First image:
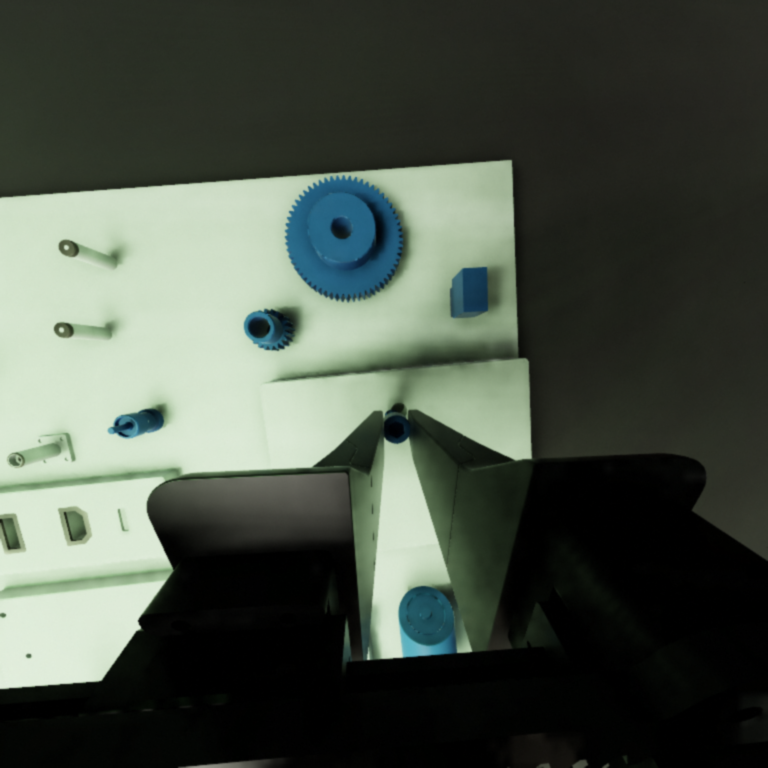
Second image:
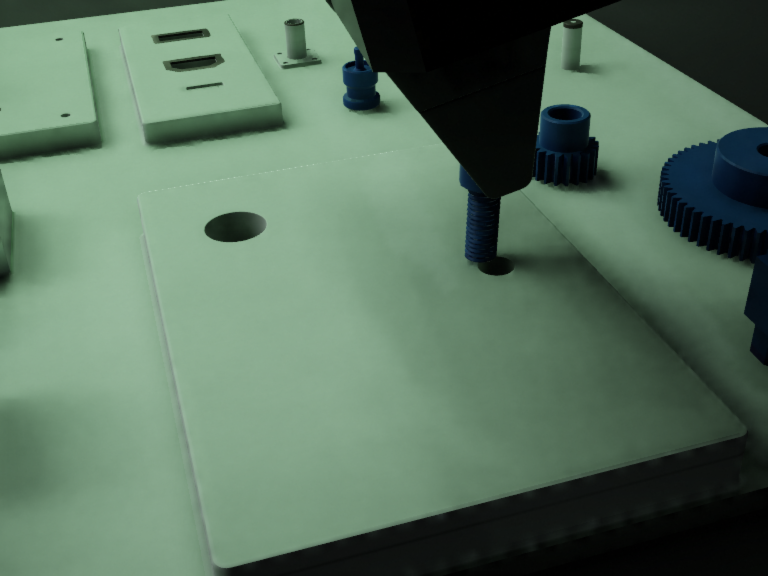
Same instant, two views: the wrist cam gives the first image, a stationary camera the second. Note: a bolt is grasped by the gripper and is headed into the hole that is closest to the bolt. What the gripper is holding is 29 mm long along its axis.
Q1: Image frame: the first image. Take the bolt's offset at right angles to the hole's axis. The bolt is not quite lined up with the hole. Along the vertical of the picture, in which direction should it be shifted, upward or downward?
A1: Upward

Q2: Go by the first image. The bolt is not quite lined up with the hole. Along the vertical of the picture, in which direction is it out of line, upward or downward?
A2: Downward

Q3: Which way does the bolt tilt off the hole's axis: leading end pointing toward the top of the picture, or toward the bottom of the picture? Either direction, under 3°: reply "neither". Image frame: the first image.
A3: neither
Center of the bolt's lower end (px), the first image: (391, 416)
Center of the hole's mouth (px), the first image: (399, 410)
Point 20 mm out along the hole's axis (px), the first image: (403, 420)
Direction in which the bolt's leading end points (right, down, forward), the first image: [-0.03, -0.07, 1.00]
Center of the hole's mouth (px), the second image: (496, 265)
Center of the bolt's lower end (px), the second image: (480, 254)
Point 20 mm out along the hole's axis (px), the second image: (498, 194)
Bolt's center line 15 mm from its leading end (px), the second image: (483, 202)
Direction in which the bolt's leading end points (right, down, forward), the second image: [0.00, 0.84, 0.54]
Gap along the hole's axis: 1 mm
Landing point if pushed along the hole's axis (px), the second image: (480, 258)
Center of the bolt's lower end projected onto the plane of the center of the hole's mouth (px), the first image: (391, 416)
